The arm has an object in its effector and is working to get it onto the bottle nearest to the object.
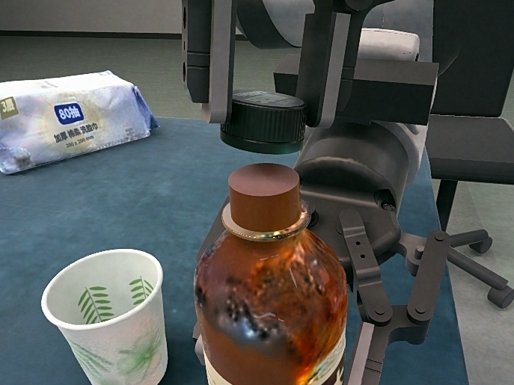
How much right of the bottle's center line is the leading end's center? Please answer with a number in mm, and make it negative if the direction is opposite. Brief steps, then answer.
Leading end at x=261, y=141, bottle at x=263, y=178
Gap along the axis ≈ 8.3 mm
Pushed straight on, it lands at x=262, y=161
Its miss has a component of 0.9 px left
Scale that way ≈ 2.74 px/mm
Offset = 0.9 / 2.74 = 0.3 mm
Answer: -0.3
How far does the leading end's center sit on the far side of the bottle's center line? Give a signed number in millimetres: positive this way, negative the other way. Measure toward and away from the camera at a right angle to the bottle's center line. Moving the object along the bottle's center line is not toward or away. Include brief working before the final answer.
Leading end at x=261, y=141, bottle at x=263, y=178
Gap along the axis ≈ 8.3 mm
Pushed straight on, it lands at x=262, y=161
Its miss has a component of 16.3 px away from the camera
Scale that way ≈ 1.21 px/mm
Offset = 16.3 / 1.21 = 13.5 mm
Answer: 13.5
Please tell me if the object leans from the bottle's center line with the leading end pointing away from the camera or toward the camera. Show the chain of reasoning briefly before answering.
Leading end at x=261, y=141
10 mm back along its center line: x=264, y=114
If it were straight, that would be at x=260, y=115
The difference has a component of 1.0 px away from the camera
At about 0.92 px/mm, that's 1.0 / 0.92 = 1.1 mm
Its back end leans asin(1.1 / 10) = 6° that way, so its leading end points toward the camera
Answer: toward
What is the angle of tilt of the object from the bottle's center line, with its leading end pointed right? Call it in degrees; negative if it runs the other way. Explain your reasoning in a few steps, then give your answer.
Leading end at x=261, y=141
10 mm back along its center line: x=264, y=114
If it were straight, that would be at x=260, y=115
The difference has a component of 3.9 px right
At about 2.8 px/mm, that's 3.9 / 2.8 = 1.4 mm
Its back end leans asin(1.4 / 10) = 8° that way, so its leading end points left
Answer: -8
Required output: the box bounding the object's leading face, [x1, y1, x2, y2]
[219, 129, 303, 154]
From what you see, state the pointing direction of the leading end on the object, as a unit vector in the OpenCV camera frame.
[-0.12, 0.90, 0.41]
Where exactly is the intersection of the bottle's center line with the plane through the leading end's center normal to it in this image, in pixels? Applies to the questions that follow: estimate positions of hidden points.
x=263, y=156
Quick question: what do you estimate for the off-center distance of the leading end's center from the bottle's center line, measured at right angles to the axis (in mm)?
13.5 mm
